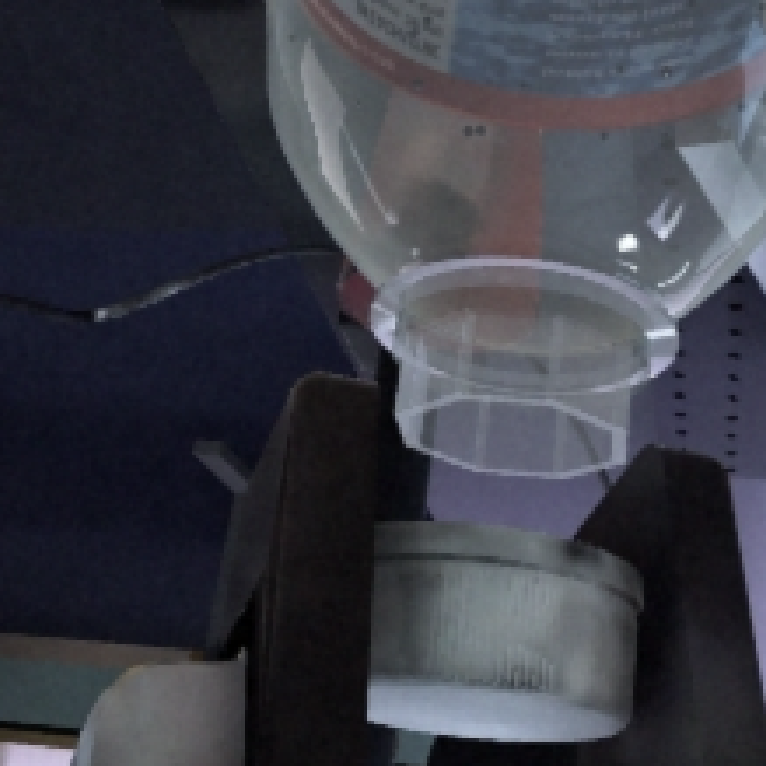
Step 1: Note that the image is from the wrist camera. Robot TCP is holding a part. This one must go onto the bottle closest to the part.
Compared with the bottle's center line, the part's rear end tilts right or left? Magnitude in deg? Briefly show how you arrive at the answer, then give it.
Leading end at [477, 568]
10 mm back along its center line: [467, 687]
If it were straight, that would be at [464, 686]
The difference has a component of 2.7 px right
At about 11.95 px/mm, that's 2.7 / 11.95 = 0.2 mm
Its rear end leans asin(0.2 / 10) = 1° that way, so its leading end points left
Answer: 1° right
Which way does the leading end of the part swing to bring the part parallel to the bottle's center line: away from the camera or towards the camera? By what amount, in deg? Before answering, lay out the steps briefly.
If it were straight, the part would be seen about 76° from end-on
It's seen about 76° from end-on
Its rear end leans 76 - 76 = 0°
Answer: 0°
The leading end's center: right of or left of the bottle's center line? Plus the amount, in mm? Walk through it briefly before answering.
Leading end at [477, 568], bottle at [511, 439]
Gap along the axis ≈ 14.4 mm
Pushed straight on, it lands at [494, 414]
Its miss has a component of 19.8 px left
Scale that way ≈ 10.69 px/mm
Offset = 19.8 / 10.69 = 1.9 mm
Answer: 1.9 mm left
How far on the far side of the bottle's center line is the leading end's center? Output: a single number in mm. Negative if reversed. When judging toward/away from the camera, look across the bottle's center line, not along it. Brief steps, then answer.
Leading end at [477, 568], bottle at [511, 439]
Gap along the axis ≈ 14.4 mm
Pushed straight on, it lands at [494, 414]
Its miss has a component of 22.8 px towards the camera
Scale that way ≈ 3.68 px/mm
Offset = 22.8 / 3.68 = 6.2 mm
Answer: -6.2
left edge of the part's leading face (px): [314, 552]
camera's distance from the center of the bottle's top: 13.7 cm
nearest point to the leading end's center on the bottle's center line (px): [496, 588]
